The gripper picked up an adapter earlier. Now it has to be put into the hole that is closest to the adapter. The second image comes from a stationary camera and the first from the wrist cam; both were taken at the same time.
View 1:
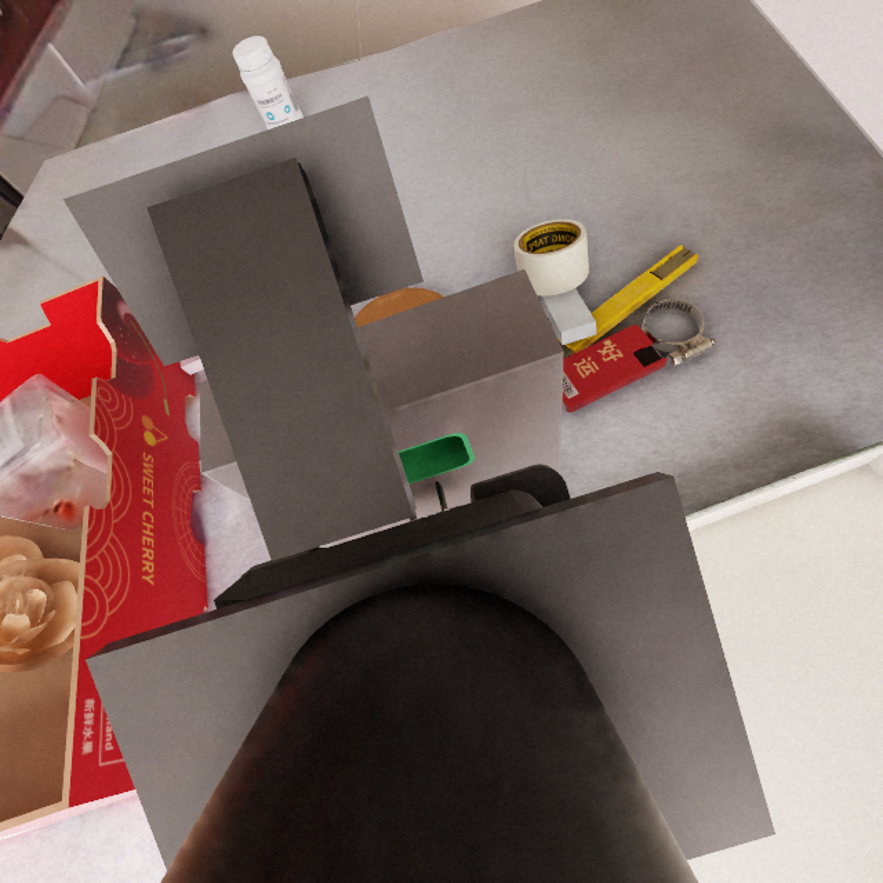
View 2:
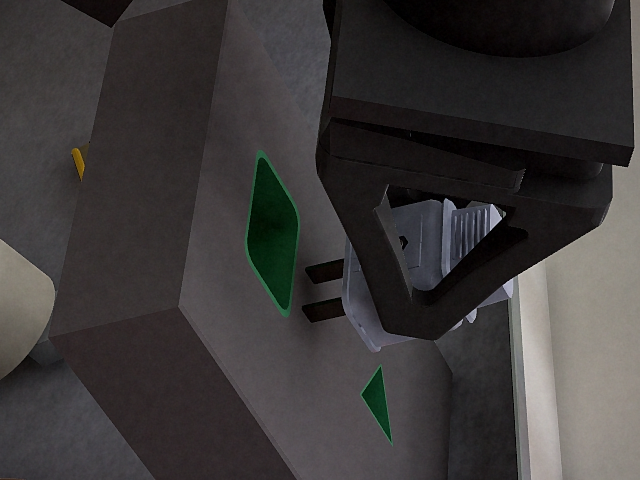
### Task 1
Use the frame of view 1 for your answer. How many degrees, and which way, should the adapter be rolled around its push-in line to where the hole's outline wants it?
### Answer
3° clockwise.
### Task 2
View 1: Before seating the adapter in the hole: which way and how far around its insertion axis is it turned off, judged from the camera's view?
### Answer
counterclockwise 3°
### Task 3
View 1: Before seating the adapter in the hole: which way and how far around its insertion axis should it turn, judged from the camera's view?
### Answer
clockwise 3°
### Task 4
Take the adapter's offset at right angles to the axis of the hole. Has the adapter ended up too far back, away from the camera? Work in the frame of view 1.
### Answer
Yes
